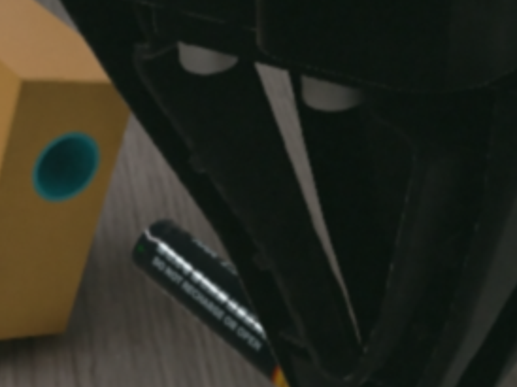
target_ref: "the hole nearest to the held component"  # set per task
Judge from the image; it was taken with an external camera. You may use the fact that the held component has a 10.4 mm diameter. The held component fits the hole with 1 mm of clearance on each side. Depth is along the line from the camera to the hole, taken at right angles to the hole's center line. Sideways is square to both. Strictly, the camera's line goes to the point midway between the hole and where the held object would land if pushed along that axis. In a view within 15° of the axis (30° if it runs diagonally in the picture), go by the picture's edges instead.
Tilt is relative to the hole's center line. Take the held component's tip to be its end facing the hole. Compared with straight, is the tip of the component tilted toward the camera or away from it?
The tip is tilted 12° toward the camera.

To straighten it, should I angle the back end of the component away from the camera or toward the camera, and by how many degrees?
Toward the camera, 12 degrees

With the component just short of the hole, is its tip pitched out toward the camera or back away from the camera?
Out toward the camera

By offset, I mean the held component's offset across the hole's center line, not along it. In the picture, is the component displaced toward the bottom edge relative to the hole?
No
